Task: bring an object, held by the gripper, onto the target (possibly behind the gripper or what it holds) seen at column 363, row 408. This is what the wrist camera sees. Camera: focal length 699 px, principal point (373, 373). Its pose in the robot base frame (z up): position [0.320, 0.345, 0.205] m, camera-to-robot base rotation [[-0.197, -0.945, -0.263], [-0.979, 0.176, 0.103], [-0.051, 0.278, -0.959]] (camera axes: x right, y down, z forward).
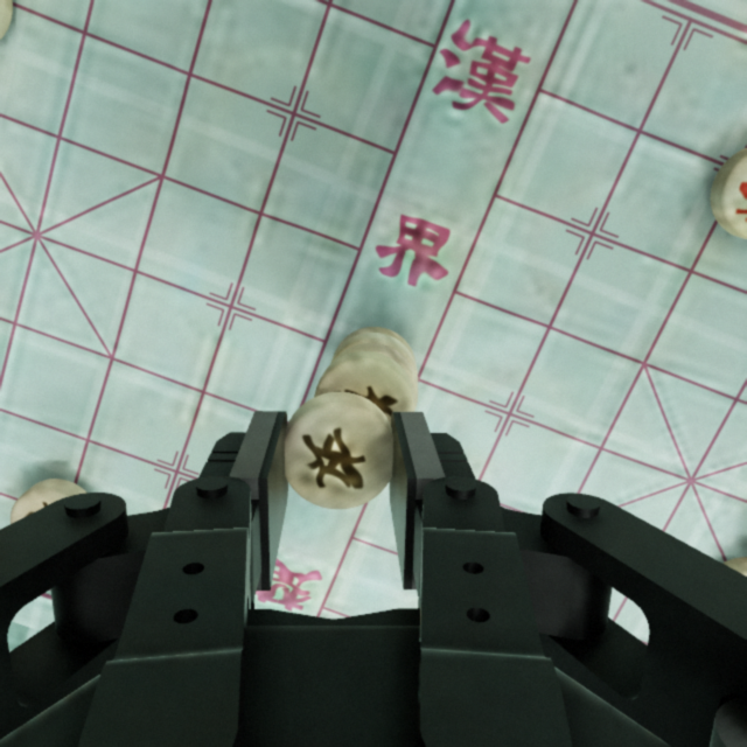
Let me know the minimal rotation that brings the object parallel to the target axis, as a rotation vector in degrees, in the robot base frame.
[-5, 2, 0]

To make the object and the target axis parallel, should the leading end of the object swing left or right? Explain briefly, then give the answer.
Leading end at (339, 441)
10 mm back along its center line: (338, 459)
If it were straight, that would be at (334, 459)
The difference has a component of 4.4 px right
At about 4.67 px/mm, that's 4.4 / 4.67 = 0.9 mm
Its back end leans asin(0.9 / 10) = 5° that way, so its leading end points left
Answer: Right

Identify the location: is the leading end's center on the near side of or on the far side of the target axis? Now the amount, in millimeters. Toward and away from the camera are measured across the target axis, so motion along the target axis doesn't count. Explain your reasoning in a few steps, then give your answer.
Leading end at (339, 441), target at (363, 408)
Gap along the axis ≈ 13.9 mm
Pushed straight on, it lands at (344, 420)
Its miss has a component of 15.9 px to the far side
Scale that way ≈ 3.82 px/mm
Offset = 15.9 / 3.82 = 4.2 mm
Answer: 4.2 mm to the far side

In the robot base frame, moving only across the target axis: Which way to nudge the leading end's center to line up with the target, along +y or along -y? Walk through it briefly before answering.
Move right ≈ 3.7 mm, along [-0.41, -0.91, 0.00]
Move to the far side ≈ -4.2 mm, along [-0.91, 0.41, 0.00]
y: 3.7 × -0.91 + -4.2 × 0.41 = -5.1 mm
Answer: -y

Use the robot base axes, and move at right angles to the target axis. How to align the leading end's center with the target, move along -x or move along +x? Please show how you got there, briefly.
Move right ≈ 3.7 mm, along [-0.41, -0.91, 0.00]
Move to the far side ≈ -4.2 mm, along [-0.91, 0.41, 0.00]
x: 3.7 × -0.41 + -4.2 × -0.91 = 2.3 mm
Answer: +x

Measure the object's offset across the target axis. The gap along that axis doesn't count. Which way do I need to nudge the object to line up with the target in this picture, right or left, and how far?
Right, 3.7 mm

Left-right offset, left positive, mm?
3.7 mm

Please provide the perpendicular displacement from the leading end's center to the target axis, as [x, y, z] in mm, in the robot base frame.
[2.3, -5.1, 0.0]

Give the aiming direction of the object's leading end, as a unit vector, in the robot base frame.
[0.04, 0.09, -1.00]
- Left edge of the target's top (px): (313, 397)
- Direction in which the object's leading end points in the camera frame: [-0.04, -0.30, 0.95]
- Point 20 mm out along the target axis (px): (357, 438)
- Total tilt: 5°
